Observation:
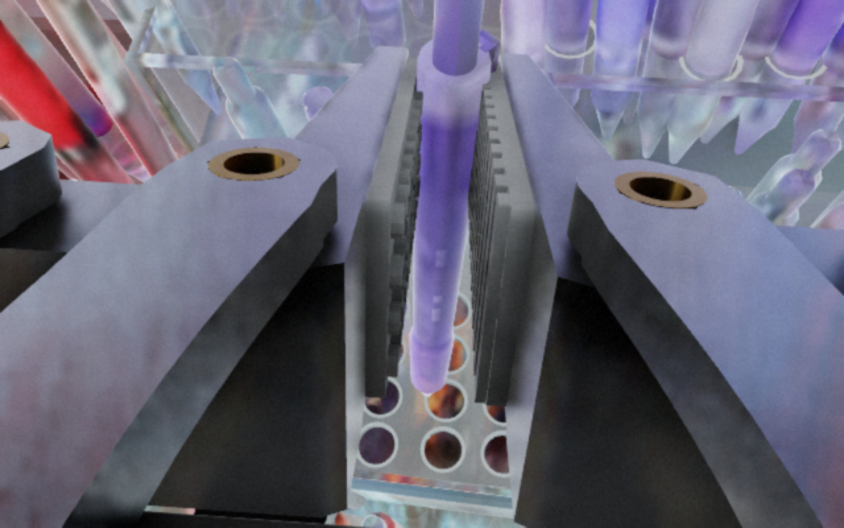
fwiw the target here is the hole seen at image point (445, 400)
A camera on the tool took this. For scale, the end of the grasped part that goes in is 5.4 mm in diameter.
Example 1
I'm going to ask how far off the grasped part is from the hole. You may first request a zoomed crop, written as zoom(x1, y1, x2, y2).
zoom(350, 310, 490, 450)
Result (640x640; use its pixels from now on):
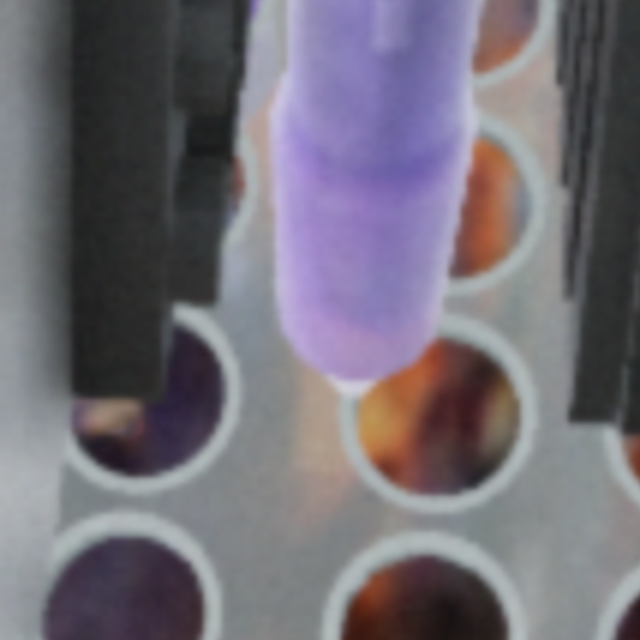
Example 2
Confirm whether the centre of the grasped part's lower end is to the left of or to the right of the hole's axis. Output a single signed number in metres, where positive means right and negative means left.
-0.0056
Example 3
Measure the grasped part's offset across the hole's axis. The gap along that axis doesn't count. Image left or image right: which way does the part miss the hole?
Image left
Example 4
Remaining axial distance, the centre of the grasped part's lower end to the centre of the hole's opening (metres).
Hard to tell when looking along the axis: about 0.0000 to 0.0110 m. A look from the side would help.
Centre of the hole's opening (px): (437, 411)
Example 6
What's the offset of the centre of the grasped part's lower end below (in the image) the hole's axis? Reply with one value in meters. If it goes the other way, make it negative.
-0.0007
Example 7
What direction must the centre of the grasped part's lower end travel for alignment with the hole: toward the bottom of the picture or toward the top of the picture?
Down
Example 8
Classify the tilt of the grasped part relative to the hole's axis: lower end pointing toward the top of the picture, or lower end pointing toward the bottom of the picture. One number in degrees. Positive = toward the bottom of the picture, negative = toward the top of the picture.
+6.4
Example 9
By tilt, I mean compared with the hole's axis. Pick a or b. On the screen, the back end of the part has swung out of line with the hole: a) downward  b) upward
b
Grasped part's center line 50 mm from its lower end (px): (377, 72)
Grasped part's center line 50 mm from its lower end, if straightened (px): (290, 171)
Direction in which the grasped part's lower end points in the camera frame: [-0.02, 0.51, 0.86]
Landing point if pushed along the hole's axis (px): (356, 401)
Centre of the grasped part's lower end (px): (352, 387)
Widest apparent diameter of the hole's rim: 168 px
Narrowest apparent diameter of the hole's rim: 166 px
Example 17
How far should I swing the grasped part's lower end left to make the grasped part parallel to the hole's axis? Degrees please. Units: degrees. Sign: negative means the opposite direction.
-5.3
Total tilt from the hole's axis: 8.3°
